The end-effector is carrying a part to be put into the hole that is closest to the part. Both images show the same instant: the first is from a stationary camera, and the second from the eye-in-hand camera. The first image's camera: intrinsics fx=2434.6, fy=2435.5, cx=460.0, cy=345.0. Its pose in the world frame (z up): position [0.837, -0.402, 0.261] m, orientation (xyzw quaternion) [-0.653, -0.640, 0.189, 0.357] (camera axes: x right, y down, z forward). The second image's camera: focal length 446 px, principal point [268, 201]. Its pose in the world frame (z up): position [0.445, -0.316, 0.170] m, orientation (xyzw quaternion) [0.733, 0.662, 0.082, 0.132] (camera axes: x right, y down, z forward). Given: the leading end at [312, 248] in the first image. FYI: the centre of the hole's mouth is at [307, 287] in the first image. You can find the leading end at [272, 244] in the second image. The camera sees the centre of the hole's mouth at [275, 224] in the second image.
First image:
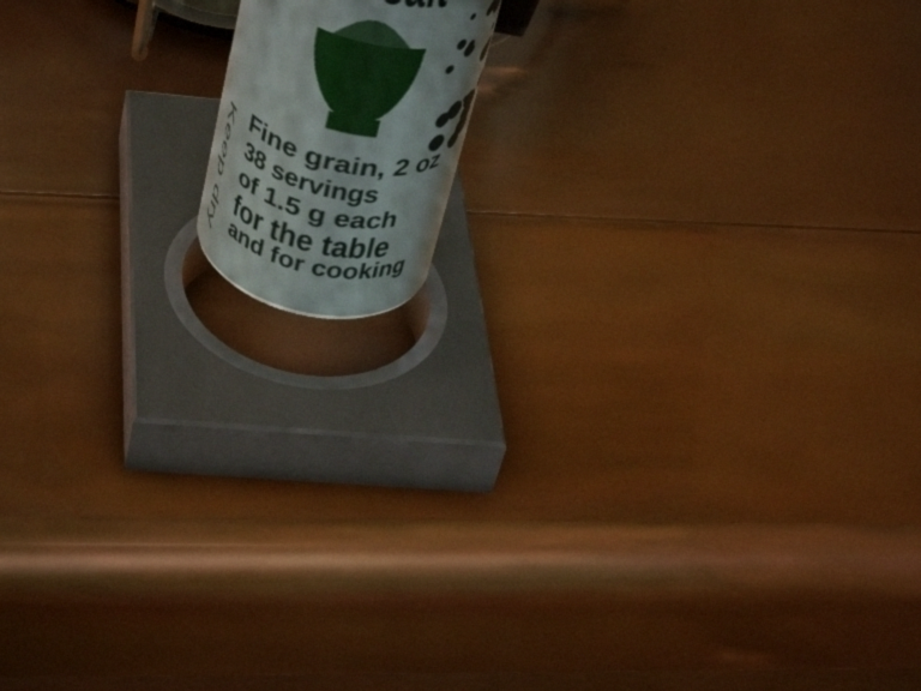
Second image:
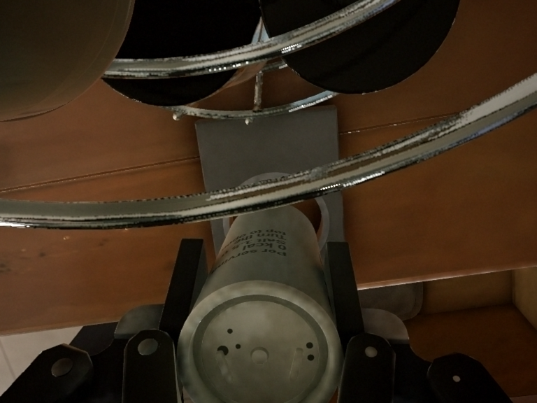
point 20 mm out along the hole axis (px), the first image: [326, 203]
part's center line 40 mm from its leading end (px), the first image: [358, 55]
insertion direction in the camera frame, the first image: [-0.21, 0.71, 0.67]
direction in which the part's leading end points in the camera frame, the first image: [-0.23, 0.77, 0.60]
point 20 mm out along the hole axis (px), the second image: [274, 240]
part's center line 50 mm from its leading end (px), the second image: [267, 288]
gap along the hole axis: 13.5 mm
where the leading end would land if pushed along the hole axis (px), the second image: [273, 233]
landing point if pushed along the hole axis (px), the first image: [299, 304]
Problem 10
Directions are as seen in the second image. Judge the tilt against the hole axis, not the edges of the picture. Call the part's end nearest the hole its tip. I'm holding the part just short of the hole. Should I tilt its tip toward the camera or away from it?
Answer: Toward the camera.
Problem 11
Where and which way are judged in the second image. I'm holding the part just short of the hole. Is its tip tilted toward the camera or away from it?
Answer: Away from the camera.
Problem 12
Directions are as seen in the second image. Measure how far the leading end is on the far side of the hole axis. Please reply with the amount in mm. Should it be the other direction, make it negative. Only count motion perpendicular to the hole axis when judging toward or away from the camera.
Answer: 5.0
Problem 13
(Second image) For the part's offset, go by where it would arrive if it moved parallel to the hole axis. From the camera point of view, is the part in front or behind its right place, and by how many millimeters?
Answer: Behind, 5.0 mm
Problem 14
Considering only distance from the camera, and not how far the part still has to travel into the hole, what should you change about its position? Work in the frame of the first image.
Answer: Move it farther from the camera
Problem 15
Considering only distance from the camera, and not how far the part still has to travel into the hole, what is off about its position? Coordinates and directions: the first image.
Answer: It is too close to the camera
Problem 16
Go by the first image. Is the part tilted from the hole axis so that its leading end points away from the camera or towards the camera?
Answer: towards
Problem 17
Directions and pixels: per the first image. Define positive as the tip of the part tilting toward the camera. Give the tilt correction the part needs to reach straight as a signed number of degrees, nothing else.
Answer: -6
